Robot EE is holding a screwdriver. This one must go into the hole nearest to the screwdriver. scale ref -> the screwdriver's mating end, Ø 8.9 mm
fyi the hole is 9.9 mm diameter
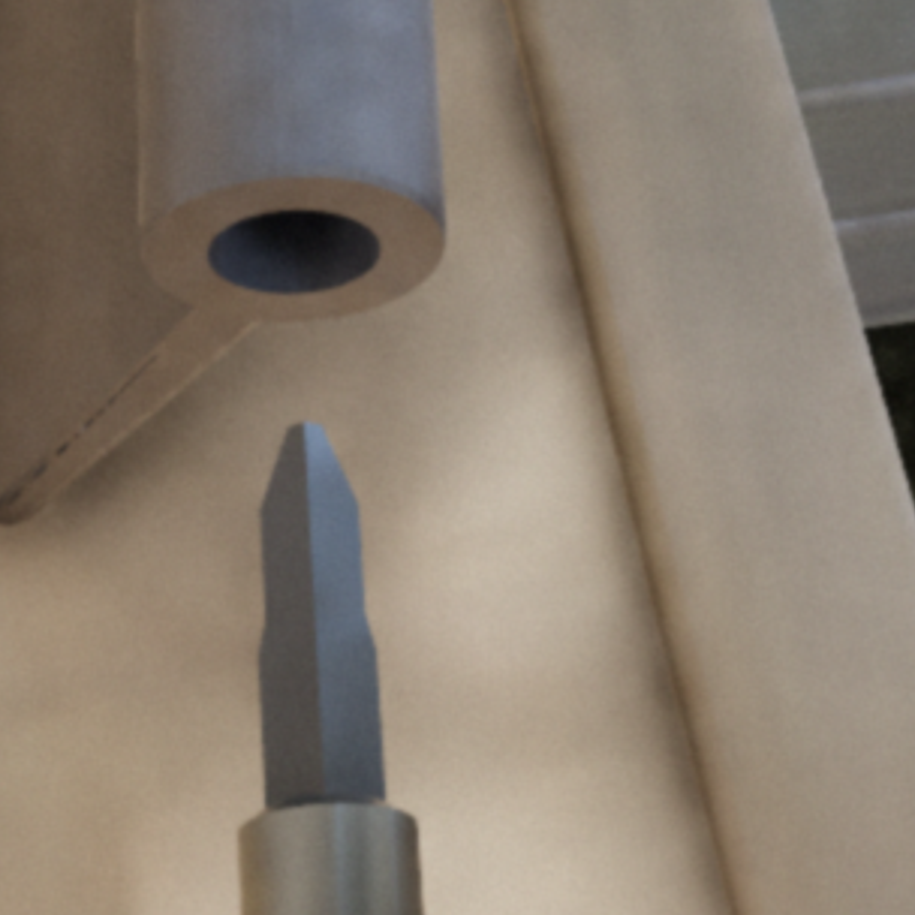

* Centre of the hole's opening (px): (294,253)
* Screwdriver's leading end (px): (305,430)
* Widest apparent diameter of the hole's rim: 173 px
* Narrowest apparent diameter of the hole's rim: 83 px
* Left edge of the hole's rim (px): (207,256)
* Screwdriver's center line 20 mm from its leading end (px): (325,797)
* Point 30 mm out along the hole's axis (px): (313,759)
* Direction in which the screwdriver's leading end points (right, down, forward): [-0.05, -0.95, 0.32]
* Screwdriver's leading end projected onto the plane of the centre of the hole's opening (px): (295,183)
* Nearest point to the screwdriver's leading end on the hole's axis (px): (303,488)

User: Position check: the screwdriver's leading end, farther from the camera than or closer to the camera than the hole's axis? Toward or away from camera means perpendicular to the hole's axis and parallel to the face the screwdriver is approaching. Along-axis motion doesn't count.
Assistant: Closer

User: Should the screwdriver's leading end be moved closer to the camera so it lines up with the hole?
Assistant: No

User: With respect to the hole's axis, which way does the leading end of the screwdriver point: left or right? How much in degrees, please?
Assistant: Left, 1°

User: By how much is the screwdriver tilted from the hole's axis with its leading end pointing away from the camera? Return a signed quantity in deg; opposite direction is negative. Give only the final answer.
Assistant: 2

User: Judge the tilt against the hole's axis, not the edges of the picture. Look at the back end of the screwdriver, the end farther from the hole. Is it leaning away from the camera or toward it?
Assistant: Toward it
